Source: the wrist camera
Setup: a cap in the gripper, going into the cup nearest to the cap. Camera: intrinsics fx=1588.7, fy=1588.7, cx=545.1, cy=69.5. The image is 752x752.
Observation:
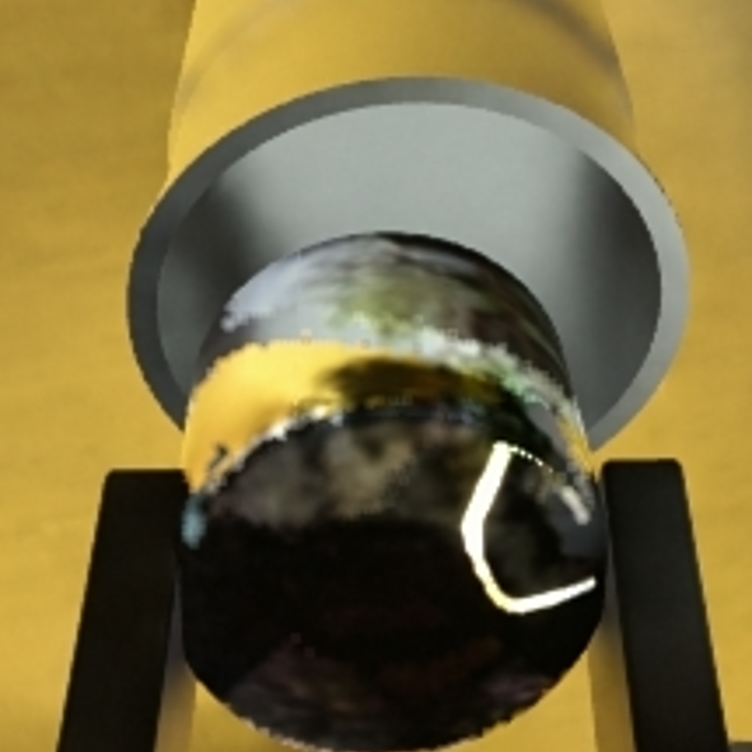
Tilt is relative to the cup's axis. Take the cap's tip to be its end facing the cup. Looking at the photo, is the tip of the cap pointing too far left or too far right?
It's pointing too far left.

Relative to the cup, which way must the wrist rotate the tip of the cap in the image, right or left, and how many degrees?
Right, 2 degrees

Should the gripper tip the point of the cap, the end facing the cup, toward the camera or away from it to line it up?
Toward the camera

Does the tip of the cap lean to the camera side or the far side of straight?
It leans to the far side, by 9°.

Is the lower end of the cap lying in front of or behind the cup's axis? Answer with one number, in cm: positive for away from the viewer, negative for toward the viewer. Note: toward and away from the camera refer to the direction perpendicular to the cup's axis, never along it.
0.4

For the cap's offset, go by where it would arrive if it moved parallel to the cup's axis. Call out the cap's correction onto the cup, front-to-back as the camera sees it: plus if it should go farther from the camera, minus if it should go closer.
-4 mm

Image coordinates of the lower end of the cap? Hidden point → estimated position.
[381, 393]

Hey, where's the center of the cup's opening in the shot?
[413, 308]

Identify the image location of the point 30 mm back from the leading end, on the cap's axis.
[395, 599]

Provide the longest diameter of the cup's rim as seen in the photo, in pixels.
503 px

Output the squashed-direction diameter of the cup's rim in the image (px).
385 px

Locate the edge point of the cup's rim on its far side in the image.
[418, 487]

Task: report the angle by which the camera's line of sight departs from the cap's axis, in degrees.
34 degrees

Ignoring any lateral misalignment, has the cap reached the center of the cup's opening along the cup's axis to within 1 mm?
no

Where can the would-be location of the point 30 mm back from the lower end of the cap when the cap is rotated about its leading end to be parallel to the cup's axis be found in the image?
[387, 639]

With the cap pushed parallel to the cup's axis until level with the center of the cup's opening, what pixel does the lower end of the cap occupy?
[380, 342]
